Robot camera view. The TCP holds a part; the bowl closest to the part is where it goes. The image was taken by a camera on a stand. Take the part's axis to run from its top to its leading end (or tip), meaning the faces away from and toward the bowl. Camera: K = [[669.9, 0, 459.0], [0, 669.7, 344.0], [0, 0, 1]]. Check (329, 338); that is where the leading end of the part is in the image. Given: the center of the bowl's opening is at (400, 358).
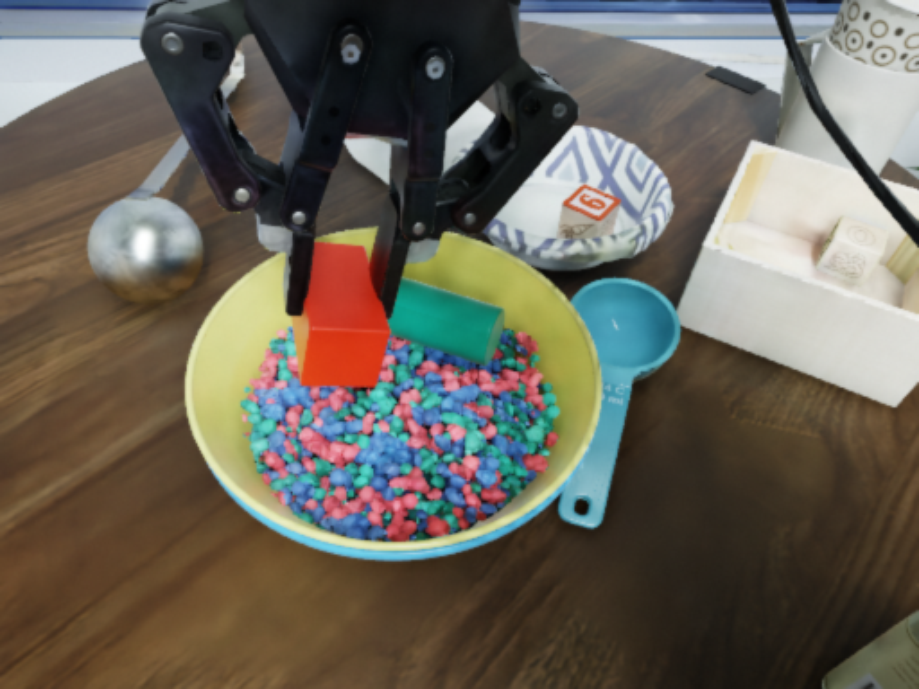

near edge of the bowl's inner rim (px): (422, 541)
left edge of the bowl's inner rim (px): (195, 374)
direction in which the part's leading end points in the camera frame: [-0.25, 0.77, 0.59]
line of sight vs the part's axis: 52 degrees
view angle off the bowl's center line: 41 degrees
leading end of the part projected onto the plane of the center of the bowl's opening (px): (332, 360)
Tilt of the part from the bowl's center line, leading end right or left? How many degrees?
left, 13 degrees
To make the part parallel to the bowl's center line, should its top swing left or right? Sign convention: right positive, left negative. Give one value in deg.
-13
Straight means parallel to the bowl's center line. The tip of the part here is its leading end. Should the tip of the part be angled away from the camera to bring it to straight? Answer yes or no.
yes
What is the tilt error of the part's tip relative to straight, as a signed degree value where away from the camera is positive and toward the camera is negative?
-9°
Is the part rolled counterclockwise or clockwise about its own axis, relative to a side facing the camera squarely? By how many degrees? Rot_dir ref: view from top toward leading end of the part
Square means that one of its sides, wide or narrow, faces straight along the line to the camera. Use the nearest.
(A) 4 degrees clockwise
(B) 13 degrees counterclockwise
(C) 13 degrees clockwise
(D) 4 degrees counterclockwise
B
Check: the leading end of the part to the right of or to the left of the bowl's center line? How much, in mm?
left, 28.9 mm
